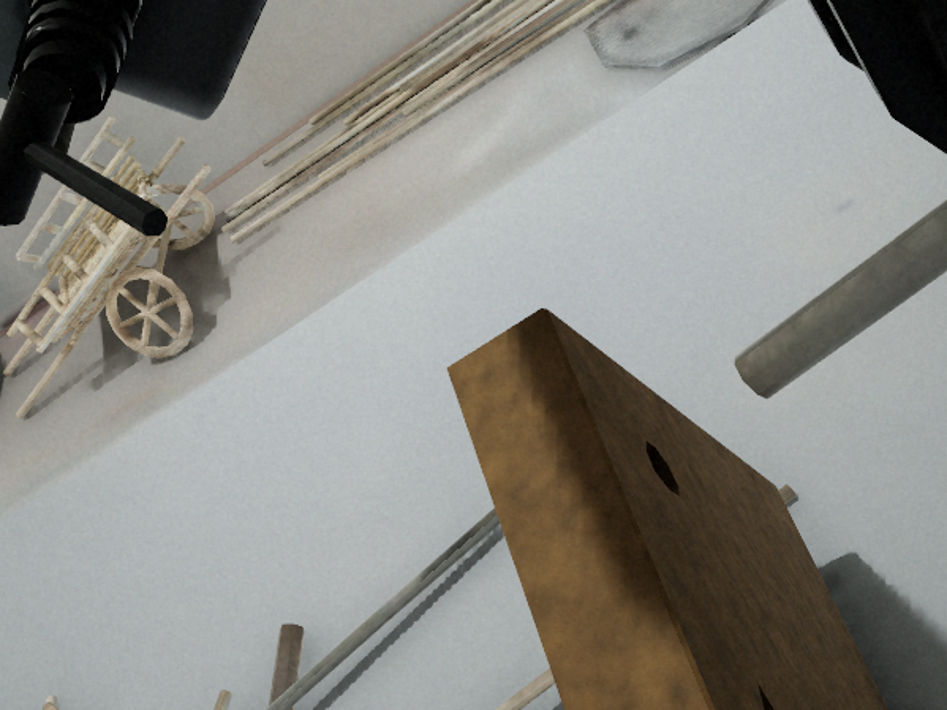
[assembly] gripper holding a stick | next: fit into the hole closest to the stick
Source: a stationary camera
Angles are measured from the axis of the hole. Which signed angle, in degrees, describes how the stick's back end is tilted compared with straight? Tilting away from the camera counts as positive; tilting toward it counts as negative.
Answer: -9°
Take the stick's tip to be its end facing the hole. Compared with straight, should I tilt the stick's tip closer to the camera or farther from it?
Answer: Closer to the camera.
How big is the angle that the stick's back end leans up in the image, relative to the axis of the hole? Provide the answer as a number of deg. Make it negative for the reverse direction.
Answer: 6
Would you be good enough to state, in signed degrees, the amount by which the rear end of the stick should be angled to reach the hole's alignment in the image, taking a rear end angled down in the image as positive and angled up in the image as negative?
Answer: +6°
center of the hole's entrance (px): (662, 468)
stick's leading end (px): (750, 377)
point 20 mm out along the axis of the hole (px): (787, 398)
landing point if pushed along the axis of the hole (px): (642, 439)
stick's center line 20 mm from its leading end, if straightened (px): (884, 301)
